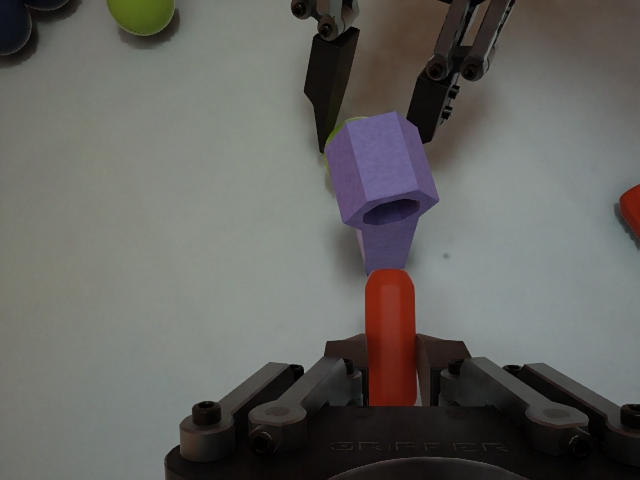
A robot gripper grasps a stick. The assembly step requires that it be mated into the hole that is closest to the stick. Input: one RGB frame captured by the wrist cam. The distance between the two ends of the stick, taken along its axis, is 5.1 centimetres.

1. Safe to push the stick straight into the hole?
Not yet. Tilt the stick's back end 14.0° right and 6.7° to the near side, pivoting on its leading end. Shift the stick 0.62 cm right and 1.27 cm to the near side. Then guide it straight in.
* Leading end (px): [389, 270]
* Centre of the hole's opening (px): [391, 212]
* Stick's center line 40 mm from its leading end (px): [390, 384]
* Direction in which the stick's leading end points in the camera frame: [0.01, -0.98, 0.20]
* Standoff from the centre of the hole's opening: 1.67 cm
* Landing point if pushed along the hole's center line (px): [377, 228]
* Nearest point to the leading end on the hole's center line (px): [403, 256]
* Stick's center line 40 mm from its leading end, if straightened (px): [418, 380]
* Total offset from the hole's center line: 1.42 cm
